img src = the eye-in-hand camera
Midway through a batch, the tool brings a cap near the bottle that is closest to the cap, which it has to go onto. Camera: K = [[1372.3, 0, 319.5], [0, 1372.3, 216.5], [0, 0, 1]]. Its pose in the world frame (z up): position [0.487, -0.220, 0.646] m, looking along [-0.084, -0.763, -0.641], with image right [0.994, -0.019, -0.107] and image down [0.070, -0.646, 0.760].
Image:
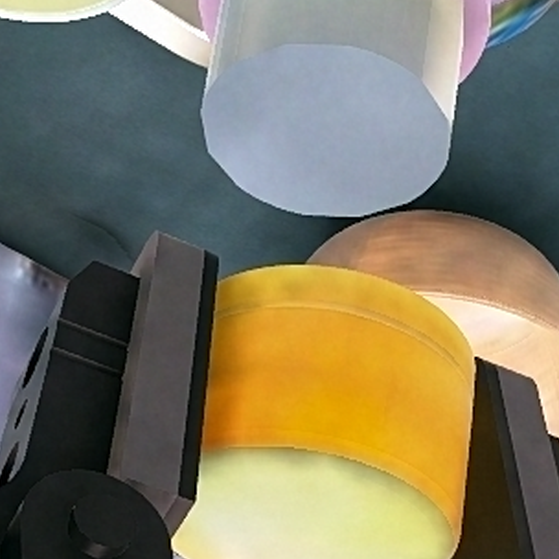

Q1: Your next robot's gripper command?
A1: Shift the cap 3.2 mm to the left and 15.0 mm toward the viewer. Then slide it straight on.
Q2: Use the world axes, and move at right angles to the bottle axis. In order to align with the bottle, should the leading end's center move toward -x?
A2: yes
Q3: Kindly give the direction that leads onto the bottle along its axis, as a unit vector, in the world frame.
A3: [0.00, 0.00, -1.00]
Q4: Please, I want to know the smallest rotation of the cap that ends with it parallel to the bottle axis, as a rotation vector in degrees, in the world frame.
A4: [0, 1, 0]
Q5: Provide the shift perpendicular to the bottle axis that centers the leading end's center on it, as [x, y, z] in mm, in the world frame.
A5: [-1.6, 15.2, 0.0]
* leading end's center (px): (325, 356)
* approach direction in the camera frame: [0.11, -0.76, 0.64]
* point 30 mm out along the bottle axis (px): (291, 369)
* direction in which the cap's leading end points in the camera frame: [0.13, -0.76, 0.64]
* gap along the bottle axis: 18.0 mm
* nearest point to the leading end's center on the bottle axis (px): (306, 267)
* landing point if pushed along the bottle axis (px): (341, 228)
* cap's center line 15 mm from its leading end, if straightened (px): (309, 480)
